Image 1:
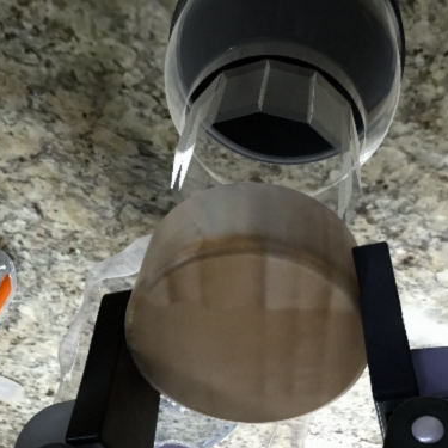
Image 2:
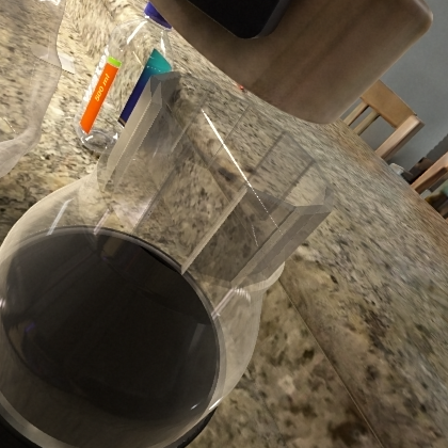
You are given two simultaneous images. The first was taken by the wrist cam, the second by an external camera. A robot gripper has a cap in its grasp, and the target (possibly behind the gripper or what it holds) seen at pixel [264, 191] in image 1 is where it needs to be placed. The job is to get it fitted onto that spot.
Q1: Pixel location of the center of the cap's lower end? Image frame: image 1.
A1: (254,277)
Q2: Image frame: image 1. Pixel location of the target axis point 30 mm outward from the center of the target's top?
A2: (249,284)
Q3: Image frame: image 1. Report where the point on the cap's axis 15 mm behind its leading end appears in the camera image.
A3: (250,321)
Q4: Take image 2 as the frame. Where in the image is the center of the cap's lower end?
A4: (242,33)
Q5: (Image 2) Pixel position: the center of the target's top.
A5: (248,136)
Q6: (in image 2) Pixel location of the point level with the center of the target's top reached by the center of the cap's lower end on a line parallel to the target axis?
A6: (205,93)
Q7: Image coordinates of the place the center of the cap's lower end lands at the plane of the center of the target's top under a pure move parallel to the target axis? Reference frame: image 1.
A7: (260,237)
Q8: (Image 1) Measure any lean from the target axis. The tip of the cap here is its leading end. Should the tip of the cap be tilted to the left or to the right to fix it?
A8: The tip should be tilted to the right.
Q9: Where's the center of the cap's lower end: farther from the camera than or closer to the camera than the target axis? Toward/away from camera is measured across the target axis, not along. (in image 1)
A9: Farther
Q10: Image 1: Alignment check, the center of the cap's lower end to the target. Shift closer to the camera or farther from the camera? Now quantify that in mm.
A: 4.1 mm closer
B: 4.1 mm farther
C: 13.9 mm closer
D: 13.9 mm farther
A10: C
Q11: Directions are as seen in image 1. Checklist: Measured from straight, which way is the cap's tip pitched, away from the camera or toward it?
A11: The tip is pitched 7.2° away from the camera.
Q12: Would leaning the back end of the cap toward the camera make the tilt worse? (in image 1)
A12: Yes
